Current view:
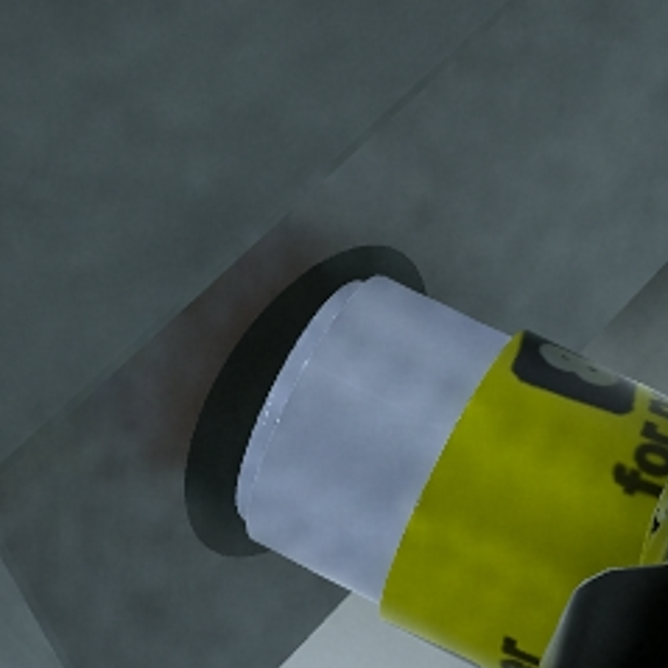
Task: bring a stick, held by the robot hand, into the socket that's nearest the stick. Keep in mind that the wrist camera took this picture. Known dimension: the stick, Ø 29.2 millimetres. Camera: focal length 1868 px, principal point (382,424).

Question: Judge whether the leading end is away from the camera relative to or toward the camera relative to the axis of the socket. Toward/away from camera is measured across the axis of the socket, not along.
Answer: Toward
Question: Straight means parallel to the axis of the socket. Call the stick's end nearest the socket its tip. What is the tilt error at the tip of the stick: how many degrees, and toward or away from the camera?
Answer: 18° toward the camera
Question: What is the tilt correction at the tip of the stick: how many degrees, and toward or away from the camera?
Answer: 18° away from the camera
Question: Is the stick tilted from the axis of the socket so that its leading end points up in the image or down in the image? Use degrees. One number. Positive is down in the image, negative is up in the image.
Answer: 6
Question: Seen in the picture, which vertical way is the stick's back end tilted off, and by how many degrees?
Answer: Up, 6°
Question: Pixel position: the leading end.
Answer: (298,398)
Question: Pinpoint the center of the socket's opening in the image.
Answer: (312,405)
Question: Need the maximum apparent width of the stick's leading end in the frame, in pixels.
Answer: 267 px
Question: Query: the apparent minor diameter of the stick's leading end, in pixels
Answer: 59 px
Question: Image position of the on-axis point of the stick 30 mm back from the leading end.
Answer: (595,545)
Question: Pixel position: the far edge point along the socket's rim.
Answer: (381,449)
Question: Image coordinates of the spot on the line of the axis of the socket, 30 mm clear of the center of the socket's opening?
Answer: (556,562)
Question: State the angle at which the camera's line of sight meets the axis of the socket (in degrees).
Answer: 60°
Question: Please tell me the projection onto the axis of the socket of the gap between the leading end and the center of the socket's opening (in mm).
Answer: 4.1 mm
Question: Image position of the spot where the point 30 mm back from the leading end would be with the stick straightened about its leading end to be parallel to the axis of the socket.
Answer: (557,565)
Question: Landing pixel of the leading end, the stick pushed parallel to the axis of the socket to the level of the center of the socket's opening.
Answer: (266,377)
